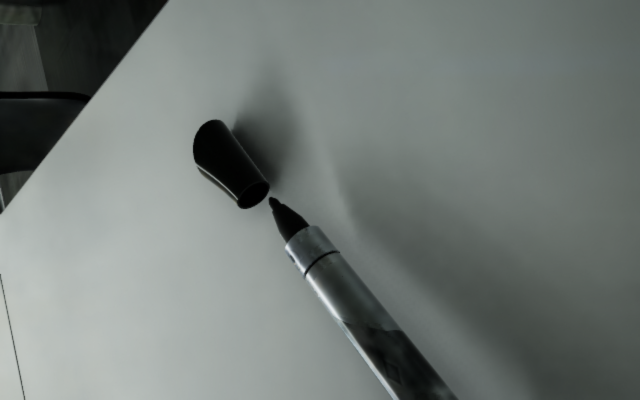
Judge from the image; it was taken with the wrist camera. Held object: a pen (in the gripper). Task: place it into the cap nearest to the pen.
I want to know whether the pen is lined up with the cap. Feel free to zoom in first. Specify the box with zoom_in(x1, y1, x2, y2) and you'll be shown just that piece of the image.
zoom_in(200, 120, 330, 250)
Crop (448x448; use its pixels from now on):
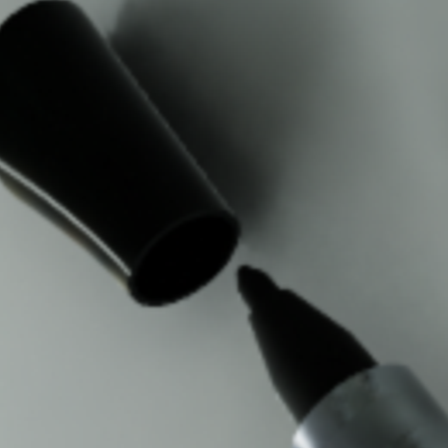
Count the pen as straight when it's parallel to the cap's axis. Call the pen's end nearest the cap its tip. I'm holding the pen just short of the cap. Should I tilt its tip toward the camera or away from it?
Toward the camera.
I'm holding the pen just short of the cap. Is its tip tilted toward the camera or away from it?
Away from the camera.
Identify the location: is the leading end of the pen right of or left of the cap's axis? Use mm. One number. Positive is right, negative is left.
4.3
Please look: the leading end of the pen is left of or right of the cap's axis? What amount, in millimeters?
right, 4.3 mm
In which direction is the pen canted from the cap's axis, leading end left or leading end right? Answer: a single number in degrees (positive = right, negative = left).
1
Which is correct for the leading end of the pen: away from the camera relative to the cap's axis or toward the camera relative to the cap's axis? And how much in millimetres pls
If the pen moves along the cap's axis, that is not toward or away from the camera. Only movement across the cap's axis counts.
toward, 9.2 mm
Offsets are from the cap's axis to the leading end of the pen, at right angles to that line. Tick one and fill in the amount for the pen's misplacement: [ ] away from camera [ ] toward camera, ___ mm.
Toward camera, 9.2 mm
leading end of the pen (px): [240, 268]
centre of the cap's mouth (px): [184, 258]
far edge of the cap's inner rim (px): [204, 281]
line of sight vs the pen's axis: 56 deg
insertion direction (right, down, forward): [-0.59, -0.67, 0.45]
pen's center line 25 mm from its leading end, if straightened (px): [370, 427]
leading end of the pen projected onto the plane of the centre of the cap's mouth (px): [186, 202]
